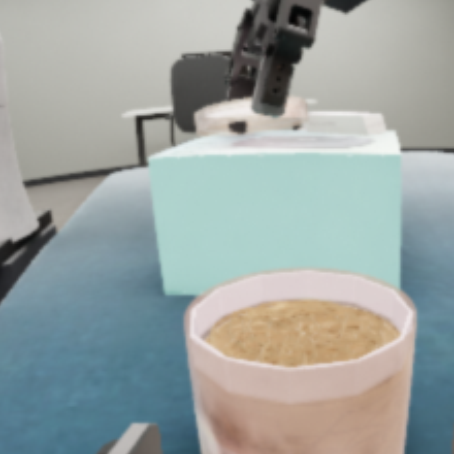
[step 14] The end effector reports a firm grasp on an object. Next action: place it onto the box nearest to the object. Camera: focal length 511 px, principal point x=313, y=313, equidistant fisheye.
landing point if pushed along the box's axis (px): x=253, y=140
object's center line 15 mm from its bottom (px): x=250, y=107
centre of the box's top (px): x=290, y=137
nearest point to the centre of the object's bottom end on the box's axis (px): x=290, y=124

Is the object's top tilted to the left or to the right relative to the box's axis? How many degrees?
left, 4 degrees

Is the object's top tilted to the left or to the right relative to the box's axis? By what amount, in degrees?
left, 4 degrees
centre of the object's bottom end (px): x=252, y=126

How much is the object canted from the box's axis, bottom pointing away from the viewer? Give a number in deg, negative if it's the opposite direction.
-11

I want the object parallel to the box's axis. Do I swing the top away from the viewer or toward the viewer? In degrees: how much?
toward, 11 degrees
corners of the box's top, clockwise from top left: x=146, y=156, x=220, y=131, x=395, y=130, x=401, y=152
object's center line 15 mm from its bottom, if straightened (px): x=251, y=107
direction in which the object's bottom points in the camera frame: [0.11, 0.96, 0.25]
